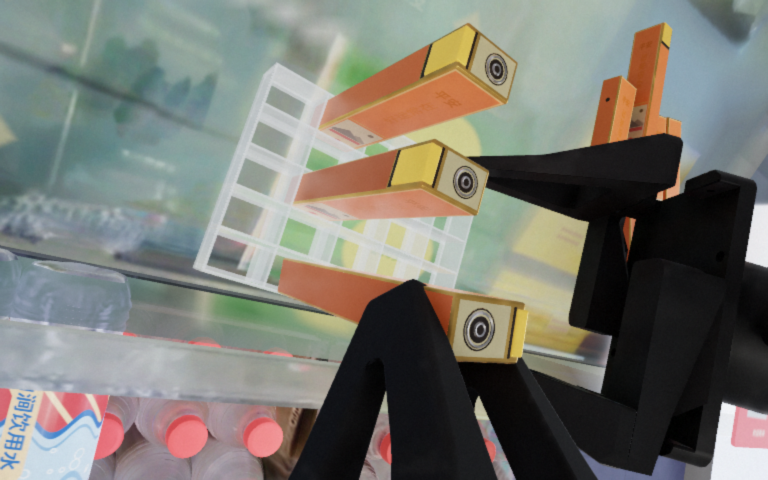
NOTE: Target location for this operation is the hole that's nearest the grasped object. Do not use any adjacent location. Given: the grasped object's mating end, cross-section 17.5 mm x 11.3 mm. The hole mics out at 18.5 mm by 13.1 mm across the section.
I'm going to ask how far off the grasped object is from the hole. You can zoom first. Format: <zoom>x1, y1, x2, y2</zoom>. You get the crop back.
<zoom>230, 190, 420, 380</zoom>
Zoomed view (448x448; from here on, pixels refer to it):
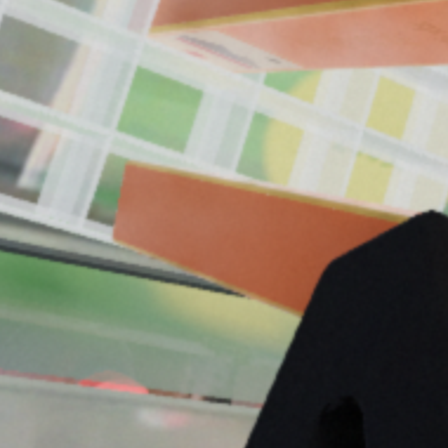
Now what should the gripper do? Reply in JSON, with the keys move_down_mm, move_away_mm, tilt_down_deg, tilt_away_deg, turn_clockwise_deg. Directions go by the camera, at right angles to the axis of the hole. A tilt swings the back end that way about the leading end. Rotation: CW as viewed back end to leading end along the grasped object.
{"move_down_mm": -0.3, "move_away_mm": -0.2, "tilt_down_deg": -1, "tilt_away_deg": 0, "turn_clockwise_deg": 9}
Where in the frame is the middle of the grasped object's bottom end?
(177, 208)
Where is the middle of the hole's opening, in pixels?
(158, 201)
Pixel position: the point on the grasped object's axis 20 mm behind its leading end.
(242, 226)
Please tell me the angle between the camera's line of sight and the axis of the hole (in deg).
23
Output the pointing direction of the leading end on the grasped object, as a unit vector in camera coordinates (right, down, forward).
[-0.53, -0.04, 0.84]
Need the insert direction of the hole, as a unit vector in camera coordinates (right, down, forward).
[-0.54, -0.02, 0.84]
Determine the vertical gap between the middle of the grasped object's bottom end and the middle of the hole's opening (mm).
6.7
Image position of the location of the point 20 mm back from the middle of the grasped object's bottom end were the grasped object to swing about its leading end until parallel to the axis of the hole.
(243, 223)
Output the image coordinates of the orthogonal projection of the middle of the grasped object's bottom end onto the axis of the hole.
(177, 205)
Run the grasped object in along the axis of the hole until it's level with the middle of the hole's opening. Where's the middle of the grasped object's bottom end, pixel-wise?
(159, 204)
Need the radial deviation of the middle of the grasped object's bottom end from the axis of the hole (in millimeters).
0.4
